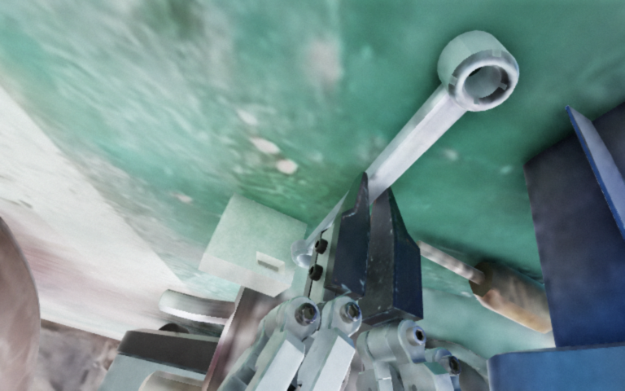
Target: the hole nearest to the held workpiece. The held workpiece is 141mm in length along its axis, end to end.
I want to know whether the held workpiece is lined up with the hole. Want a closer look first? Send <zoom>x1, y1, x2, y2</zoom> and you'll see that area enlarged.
<zoom>240, 220, 340, 320</zoom>
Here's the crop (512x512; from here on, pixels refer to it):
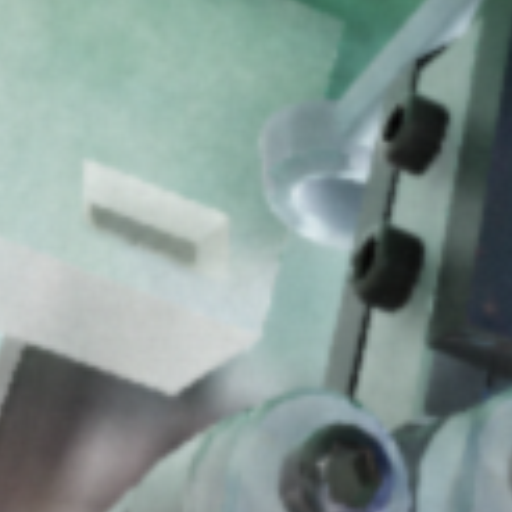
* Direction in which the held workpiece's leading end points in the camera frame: [-0.46, 0.60, 0.65]
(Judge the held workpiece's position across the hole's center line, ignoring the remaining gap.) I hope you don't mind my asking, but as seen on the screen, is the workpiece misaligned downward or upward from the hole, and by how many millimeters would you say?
Downward, 1.5 mm
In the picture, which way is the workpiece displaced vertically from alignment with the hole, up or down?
Down
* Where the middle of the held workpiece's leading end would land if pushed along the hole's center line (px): [267, 248]
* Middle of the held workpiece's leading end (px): [308, 217]
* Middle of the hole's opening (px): [155, 221]
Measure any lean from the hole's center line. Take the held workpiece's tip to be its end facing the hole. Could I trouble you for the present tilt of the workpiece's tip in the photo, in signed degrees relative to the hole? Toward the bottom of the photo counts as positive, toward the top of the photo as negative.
+10°
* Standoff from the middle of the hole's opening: 13.5 mm
